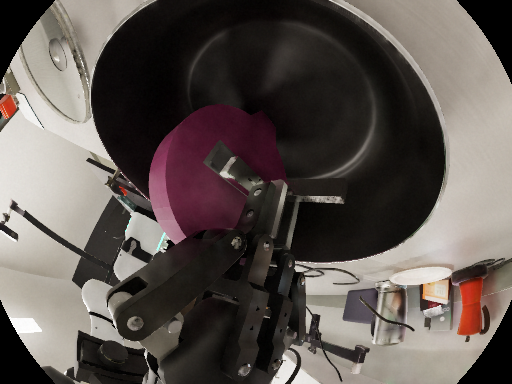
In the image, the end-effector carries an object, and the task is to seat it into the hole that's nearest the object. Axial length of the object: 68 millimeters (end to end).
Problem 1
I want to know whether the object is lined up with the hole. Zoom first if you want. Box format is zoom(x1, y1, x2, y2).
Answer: zoom(110, 90, 350, 330)
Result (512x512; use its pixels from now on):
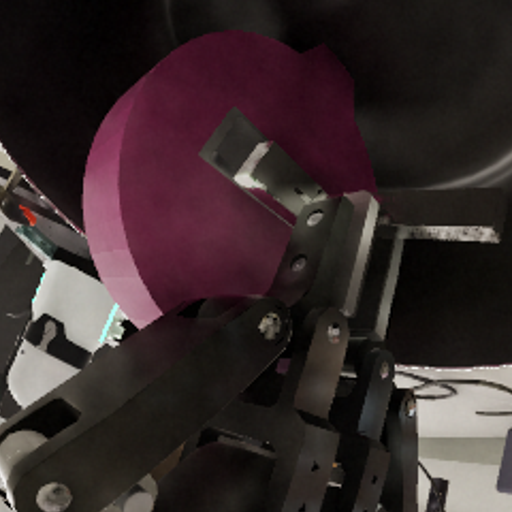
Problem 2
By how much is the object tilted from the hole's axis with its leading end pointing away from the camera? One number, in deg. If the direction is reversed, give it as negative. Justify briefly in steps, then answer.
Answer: If it were straight, the object would be seen about 48° from end-on
It's seen about 44° from end-on
Its rear end leans 48 - 44 = 4° nearer to the camera, so its leading end points further from the camera
So: 4
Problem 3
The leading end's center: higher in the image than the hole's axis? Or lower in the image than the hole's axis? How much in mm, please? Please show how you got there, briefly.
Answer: Leading end at (300, 212), hole at (286, 193)
Gap along the axis ≈ 4.7 mm
Pushed straight in, it lands at (290, 214)
Its miss has a component of 21.2 px toward the bottom of the picture
Scale that way ≈ 2.88 px/mm
Offset = 21.2 / 2.88 = 7.4 mm
So: 7.4 mm lower
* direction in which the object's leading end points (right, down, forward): [-0.71, 0.02, 0.70]
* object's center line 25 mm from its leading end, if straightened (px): (361, 201)
